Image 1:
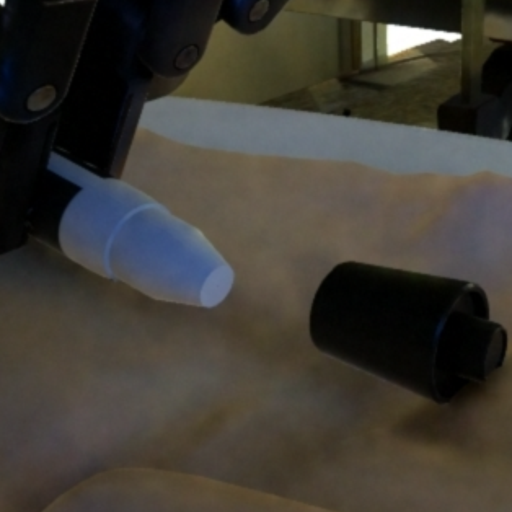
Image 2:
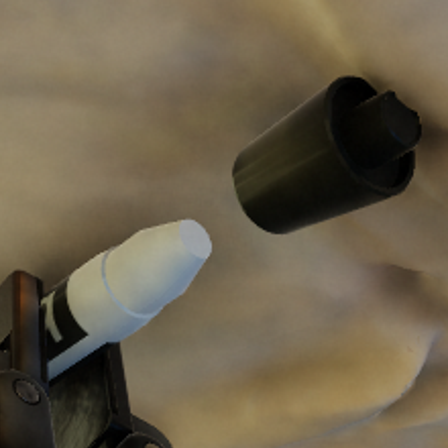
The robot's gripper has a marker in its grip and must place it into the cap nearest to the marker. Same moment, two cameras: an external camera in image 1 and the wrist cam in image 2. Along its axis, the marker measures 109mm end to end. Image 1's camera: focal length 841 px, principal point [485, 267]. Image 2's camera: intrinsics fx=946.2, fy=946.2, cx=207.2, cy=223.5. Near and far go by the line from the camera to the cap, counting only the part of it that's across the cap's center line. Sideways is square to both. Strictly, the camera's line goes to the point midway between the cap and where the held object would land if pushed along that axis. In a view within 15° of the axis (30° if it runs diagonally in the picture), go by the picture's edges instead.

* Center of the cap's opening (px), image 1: [338, 307]
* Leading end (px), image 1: [217, 286]
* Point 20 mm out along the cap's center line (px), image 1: [242, 278]
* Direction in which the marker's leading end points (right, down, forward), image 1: [0.86, 0.41, -0.31]
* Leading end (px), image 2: [195, 238]
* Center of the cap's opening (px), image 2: [267, 189]
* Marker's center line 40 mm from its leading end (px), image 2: [67, 327]
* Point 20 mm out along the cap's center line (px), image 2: [193, 229]
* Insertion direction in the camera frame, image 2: [0.62, -0.33, -0.71]
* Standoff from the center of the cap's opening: 23.2 mm
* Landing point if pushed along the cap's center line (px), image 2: [281, 193]
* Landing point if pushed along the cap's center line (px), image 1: [328, 320]

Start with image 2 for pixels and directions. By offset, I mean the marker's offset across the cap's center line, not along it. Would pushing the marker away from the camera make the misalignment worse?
Yes

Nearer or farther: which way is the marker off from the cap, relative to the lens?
Farther

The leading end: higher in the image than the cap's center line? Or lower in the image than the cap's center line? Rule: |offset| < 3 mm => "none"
none

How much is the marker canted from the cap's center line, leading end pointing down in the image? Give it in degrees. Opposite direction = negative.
-6

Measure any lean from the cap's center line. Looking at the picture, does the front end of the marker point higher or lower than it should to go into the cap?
higher

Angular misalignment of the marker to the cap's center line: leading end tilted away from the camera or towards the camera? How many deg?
Away, 10°

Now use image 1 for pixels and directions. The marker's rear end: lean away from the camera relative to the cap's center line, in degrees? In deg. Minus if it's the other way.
-6
